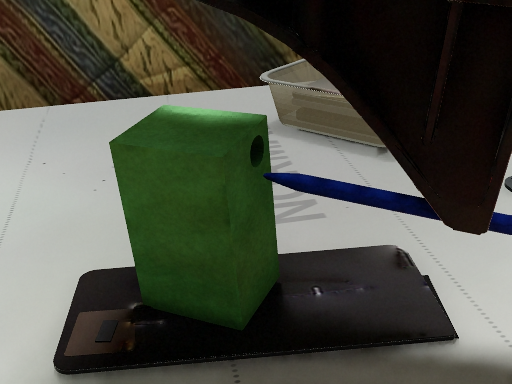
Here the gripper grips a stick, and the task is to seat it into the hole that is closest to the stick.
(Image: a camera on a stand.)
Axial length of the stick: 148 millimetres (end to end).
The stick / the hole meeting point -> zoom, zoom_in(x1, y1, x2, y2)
zoom_in(240, 90, 380, 230)
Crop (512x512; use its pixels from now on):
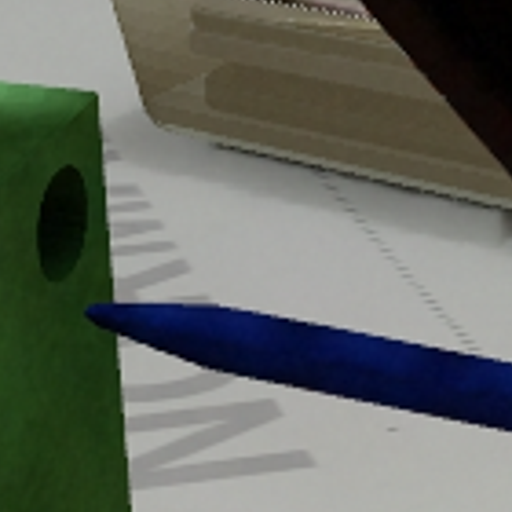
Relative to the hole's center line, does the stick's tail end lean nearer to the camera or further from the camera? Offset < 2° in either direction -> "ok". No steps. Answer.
Further
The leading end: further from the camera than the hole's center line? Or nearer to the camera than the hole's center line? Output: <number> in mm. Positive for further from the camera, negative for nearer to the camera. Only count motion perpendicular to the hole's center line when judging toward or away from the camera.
-0.6
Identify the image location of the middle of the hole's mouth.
(62, 224)
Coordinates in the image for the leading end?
(86, 311)
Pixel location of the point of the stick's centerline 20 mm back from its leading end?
(289, 352)
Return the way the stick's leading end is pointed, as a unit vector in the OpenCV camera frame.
[-0.95, -0.20, 0.24]
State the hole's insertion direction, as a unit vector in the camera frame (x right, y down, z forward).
[-0.90, -0.14, 0.40]
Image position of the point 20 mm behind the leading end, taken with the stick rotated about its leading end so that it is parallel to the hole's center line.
(282, 339)
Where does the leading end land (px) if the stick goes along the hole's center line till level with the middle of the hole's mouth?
(49, 306)
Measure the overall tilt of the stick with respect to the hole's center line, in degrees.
10°
